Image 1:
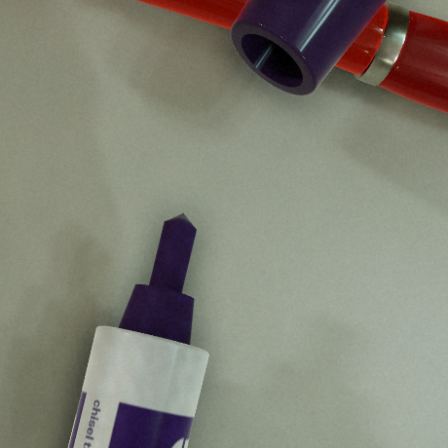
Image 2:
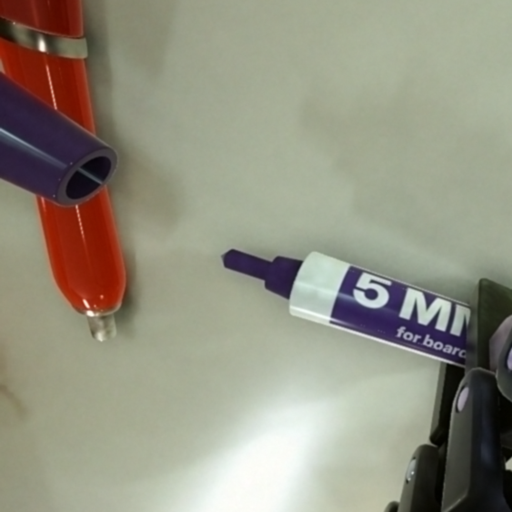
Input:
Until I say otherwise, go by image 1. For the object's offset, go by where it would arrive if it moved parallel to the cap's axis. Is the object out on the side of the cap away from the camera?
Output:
No
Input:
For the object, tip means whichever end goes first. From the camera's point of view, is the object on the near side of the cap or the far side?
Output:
The near side.
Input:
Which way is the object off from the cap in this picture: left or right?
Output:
right
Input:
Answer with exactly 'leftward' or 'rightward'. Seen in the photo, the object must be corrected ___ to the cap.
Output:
leftward
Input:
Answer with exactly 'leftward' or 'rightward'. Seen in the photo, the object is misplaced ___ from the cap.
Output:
rightward
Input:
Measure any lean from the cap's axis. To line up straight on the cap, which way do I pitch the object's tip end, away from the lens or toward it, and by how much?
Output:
Toward the lens, 4°
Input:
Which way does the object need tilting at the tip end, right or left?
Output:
Right
